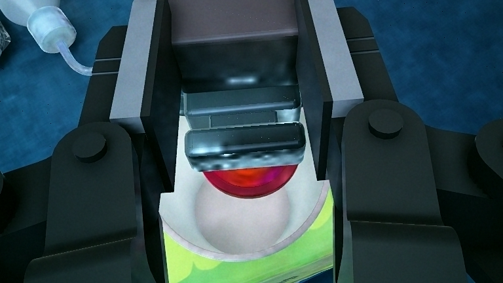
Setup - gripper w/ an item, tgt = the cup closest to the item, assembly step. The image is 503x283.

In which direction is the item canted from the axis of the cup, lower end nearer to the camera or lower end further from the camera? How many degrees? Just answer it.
3.0° nearer

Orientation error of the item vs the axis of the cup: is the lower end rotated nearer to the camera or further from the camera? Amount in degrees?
3.0° nearer

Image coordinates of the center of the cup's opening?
[236, 163]

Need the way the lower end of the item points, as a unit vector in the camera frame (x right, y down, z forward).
[0.04, 0.38, 0.92]

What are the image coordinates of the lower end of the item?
[249, 151]

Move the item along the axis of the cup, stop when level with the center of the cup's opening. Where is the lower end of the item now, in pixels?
[250, 162]
